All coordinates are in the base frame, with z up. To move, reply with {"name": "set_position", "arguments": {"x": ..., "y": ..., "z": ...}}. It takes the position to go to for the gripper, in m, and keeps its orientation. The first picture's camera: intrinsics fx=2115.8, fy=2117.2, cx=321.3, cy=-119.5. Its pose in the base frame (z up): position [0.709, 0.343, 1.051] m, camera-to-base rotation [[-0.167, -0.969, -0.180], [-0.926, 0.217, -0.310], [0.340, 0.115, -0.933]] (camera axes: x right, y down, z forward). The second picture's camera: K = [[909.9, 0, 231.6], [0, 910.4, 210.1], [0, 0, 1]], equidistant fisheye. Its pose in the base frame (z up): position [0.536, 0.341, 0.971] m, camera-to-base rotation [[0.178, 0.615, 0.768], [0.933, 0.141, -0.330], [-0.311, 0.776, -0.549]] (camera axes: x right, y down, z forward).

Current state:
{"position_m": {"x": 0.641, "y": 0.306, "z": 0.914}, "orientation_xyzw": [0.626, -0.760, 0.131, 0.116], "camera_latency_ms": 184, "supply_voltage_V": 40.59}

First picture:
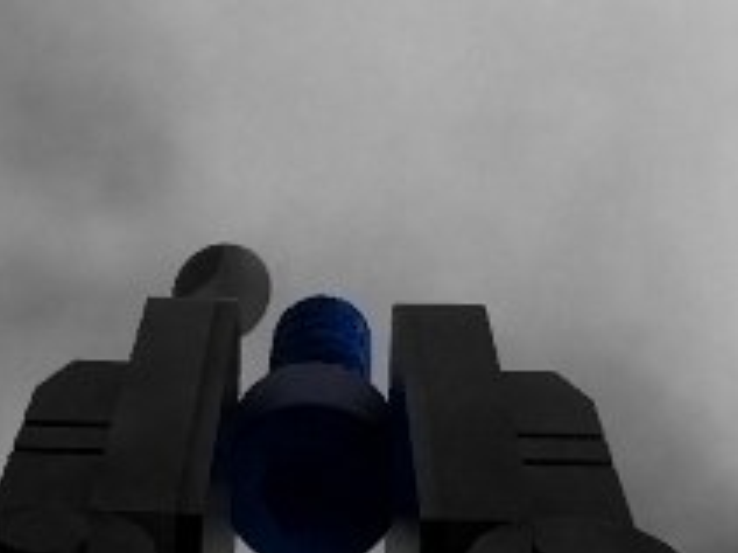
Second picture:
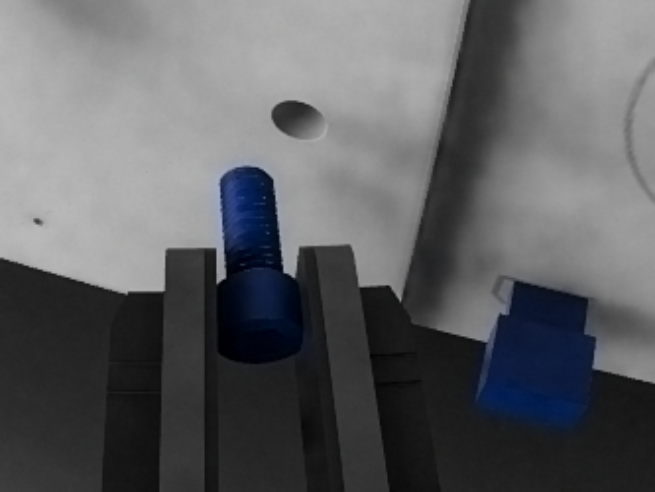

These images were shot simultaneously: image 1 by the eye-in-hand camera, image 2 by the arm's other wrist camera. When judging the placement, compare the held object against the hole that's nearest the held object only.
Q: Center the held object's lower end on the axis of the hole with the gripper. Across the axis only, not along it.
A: {"name": "set_position", "arguments": {"x": 0.642, "y": 0.310, "z": 0.914}}
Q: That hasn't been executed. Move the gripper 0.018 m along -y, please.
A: {"name": "set_position", "arguments": {"x": 0.641, "y": 0.288, "z": 0.914}}
